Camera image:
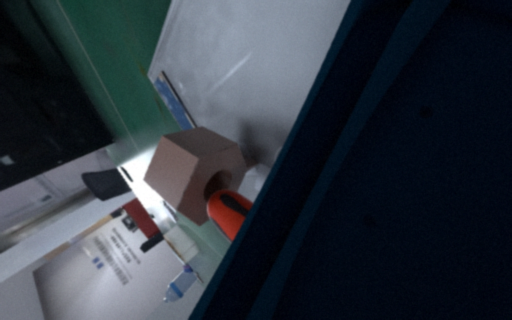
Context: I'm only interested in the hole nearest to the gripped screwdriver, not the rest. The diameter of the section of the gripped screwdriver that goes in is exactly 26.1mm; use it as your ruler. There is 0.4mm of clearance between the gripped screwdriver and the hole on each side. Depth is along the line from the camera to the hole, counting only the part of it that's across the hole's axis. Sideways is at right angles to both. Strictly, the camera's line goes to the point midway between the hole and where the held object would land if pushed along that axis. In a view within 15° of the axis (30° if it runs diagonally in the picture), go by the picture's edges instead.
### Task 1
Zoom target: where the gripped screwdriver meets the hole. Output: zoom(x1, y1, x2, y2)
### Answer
zoom(160, 140, 260, 240)
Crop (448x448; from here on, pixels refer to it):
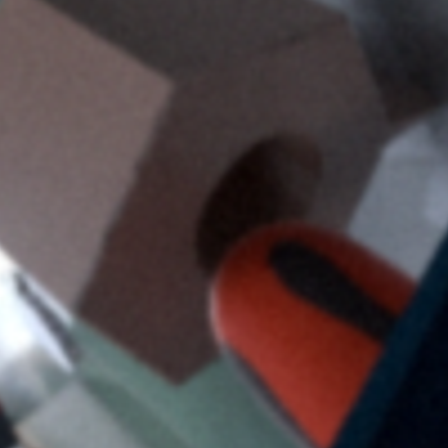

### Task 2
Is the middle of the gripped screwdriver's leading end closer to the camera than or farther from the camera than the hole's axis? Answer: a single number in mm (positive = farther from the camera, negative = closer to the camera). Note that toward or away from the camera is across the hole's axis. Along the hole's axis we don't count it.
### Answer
-0.6

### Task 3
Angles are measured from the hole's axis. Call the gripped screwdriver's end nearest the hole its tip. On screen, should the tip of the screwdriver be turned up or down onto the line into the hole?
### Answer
down

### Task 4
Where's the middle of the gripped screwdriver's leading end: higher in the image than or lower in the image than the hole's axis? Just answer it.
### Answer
Lower

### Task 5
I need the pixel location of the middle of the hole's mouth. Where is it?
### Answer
(262, 206)

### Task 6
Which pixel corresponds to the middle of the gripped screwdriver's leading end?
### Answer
(246, 262)

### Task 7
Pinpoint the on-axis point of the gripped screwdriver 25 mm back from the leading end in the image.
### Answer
(358, 356)

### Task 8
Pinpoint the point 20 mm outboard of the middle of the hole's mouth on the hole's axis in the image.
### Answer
(356, 270)

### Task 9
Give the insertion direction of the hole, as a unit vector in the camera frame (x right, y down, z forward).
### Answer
[-0.79, -0.41, 0.47]

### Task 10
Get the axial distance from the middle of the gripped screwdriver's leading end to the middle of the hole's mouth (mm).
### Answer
4.2 mm

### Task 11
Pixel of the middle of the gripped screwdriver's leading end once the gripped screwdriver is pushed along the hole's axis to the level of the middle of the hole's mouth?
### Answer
(228, 249)
